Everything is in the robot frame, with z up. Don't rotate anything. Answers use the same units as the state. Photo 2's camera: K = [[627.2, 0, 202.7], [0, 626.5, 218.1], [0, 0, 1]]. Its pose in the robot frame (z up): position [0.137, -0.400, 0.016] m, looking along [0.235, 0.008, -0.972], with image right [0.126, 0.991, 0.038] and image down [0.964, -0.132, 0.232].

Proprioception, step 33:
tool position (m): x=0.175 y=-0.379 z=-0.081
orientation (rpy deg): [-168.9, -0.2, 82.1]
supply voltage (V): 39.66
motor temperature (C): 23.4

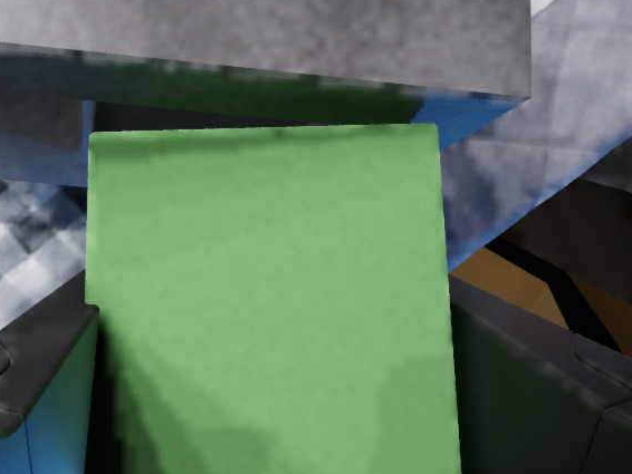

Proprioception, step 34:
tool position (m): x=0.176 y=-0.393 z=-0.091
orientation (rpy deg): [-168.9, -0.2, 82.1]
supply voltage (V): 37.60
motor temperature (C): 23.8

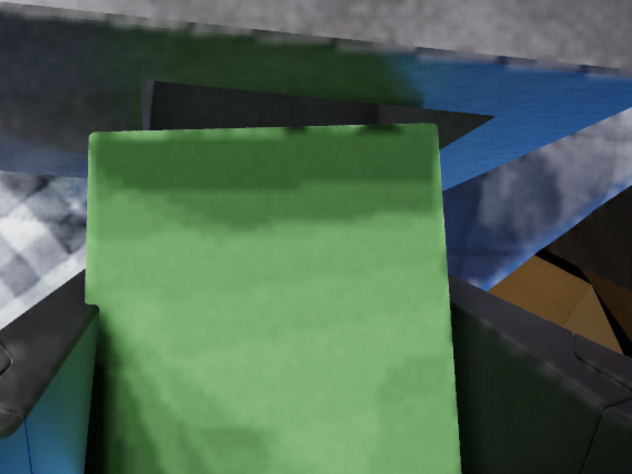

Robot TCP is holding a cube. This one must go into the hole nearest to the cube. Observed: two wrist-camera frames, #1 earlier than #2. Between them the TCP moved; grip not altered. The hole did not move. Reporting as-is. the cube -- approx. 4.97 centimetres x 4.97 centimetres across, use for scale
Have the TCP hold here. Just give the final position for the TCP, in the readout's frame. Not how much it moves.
x=0.176 y=-0.393 z=-0.091

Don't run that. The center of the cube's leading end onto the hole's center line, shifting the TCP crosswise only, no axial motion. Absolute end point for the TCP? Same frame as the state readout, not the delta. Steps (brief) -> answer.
Now at x=0.176 y=-0.393 z=-0.091
Move by x=0.001 y=0.005 z=0.000
x: 0.176 + 0.001 = 0.177
y: -0.393 + 0.005 = -0.388
z: -0.091 + 0.000 = -0.091
Answer: x=0.177 y=-0.388 z=-0.091
